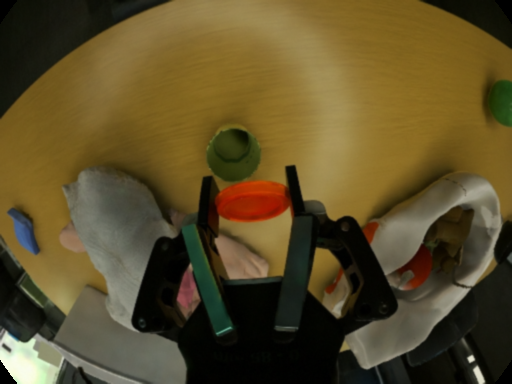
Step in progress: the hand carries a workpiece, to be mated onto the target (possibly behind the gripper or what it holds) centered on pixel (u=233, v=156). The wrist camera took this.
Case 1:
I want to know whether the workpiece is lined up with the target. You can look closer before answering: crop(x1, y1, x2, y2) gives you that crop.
crop(150, 60, 350, 260)
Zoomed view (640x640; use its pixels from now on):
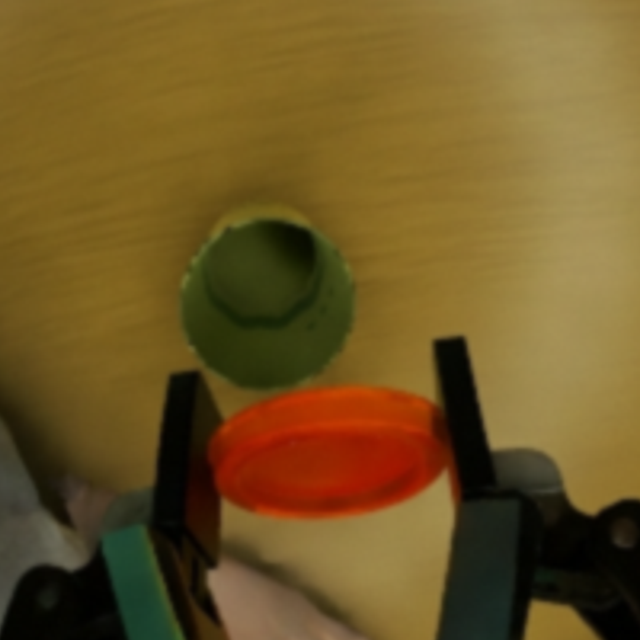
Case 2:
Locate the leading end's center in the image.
(330, 447)
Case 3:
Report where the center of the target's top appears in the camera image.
(267, 308)
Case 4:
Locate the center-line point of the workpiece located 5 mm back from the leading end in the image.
(332, 469)
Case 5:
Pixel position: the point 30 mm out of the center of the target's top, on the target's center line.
(260, 352)
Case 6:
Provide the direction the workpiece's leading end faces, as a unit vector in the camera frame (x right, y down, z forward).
[-0.10, -0.88, 0.46]
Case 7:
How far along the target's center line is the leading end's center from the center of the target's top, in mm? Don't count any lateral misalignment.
Hard to tell from this far: roughly 32 to 49 mm. A closer look would help.
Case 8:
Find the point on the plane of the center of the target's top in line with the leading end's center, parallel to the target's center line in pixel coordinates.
(324, 379)
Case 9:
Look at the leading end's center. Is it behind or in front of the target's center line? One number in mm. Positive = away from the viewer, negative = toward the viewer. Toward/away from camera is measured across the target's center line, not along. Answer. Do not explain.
19
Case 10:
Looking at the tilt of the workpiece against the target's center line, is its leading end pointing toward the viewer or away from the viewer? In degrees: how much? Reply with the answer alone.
34.6 degrees toward
